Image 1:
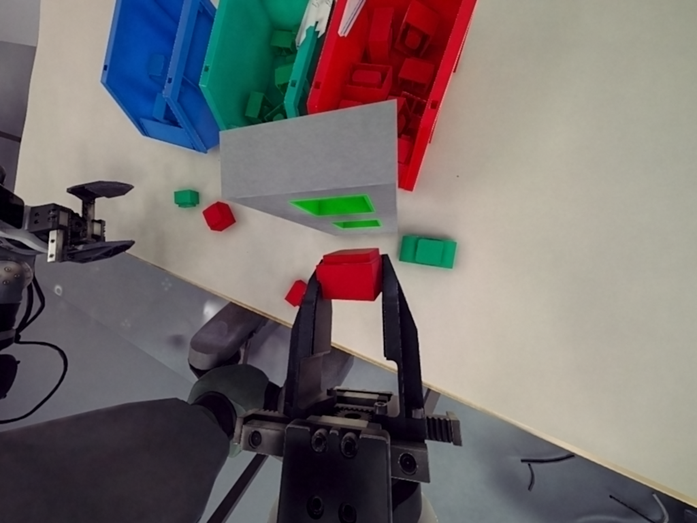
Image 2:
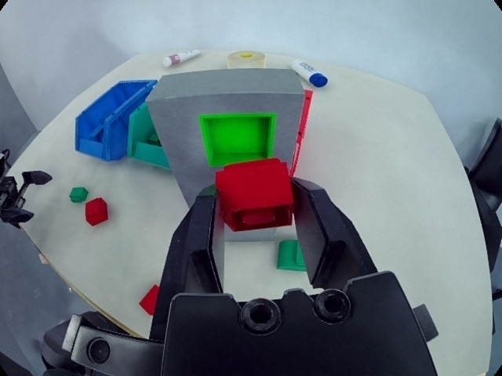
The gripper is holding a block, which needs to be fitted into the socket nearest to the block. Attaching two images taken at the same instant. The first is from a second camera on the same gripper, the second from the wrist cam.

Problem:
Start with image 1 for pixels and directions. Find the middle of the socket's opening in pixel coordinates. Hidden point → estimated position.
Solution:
[336, 207]

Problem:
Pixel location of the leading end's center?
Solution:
[352, 251]

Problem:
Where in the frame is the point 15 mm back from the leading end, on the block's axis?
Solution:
[354, 277]

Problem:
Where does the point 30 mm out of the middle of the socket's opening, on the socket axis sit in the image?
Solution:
[338, 259]

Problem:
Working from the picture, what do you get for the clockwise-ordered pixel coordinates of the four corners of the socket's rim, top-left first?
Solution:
[292, 202], [363, 196], [372, 211], [318, 215]

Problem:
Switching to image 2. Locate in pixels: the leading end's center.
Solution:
[254, 175]

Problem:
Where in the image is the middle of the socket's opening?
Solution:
[238, 142]

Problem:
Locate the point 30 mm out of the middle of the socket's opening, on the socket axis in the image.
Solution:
[237, 183]

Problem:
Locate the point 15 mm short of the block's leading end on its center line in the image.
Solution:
[257, 203]

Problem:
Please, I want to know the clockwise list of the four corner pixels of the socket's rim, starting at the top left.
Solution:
[202, 118], [271, 116], [268, 163], [211, 164]

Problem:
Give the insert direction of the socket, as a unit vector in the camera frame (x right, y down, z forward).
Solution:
[-0.02, -0.81, 0.59]

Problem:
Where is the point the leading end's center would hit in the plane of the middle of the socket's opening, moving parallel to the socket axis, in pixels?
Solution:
[253, 141]

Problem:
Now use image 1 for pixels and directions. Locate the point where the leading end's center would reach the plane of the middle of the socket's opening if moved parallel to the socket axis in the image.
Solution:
[351, 206]

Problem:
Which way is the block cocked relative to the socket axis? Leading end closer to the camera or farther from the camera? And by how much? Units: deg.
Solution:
8° closer

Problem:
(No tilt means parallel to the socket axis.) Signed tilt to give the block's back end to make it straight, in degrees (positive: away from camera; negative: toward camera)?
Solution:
-8°

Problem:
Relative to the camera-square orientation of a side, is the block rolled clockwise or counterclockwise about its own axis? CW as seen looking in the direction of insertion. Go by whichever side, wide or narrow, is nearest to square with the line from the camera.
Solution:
Counterclockwise

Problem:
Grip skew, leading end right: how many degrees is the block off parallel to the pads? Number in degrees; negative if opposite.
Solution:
0

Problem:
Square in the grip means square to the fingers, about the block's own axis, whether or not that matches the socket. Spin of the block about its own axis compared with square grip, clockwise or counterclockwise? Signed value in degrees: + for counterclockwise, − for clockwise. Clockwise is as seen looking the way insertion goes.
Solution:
9

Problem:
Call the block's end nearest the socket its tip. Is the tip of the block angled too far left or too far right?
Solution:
Too far left

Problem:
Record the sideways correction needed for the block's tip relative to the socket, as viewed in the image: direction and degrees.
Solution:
Right, 5°

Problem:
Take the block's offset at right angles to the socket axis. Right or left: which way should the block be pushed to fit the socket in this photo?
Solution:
It should be pushed to the left.

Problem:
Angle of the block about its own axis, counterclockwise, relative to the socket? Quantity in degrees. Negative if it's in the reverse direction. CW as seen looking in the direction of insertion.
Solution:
10

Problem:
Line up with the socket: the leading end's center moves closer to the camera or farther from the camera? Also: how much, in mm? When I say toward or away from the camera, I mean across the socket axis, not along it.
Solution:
3 mm farther

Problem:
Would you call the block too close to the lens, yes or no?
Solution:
Yes

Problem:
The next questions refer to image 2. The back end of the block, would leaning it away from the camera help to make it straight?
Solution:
No

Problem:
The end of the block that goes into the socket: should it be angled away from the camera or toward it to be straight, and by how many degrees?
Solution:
Away from the camera, 9°
